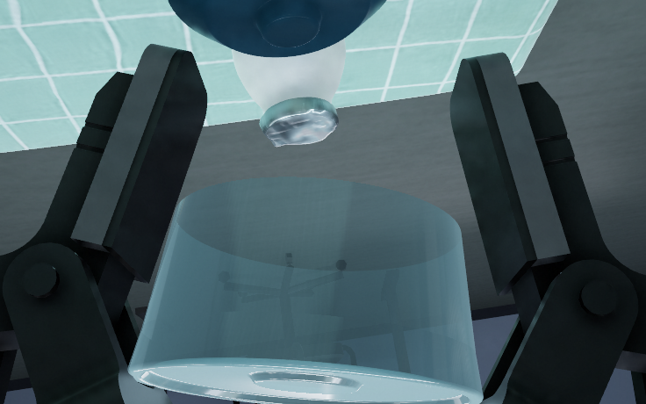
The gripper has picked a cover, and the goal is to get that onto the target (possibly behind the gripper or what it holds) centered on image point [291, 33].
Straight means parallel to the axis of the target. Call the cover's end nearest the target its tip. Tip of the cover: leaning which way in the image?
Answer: Right
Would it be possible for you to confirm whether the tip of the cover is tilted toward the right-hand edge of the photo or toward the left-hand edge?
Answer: It is tilted toward the right-hand edge.
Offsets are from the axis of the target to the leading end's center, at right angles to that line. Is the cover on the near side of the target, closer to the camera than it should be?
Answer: No
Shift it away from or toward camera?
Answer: Toward
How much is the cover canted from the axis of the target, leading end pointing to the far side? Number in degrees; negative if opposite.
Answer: 1.4
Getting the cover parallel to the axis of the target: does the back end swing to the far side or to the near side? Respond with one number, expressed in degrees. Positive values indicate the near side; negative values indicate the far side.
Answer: -1.4
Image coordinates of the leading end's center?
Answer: [317, 232]
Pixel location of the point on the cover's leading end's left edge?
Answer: [177, 224]
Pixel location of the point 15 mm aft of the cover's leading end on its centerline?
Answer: [310, 320]
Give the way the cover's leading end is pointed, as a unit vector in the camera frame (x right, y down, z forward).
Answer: [0.07, -0.93, 0.36]
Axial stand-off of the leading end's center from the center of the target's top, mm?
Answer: 35.0 mm
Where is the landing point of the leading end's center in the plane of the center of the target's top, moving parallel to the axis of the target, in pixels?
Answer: [291, 53]
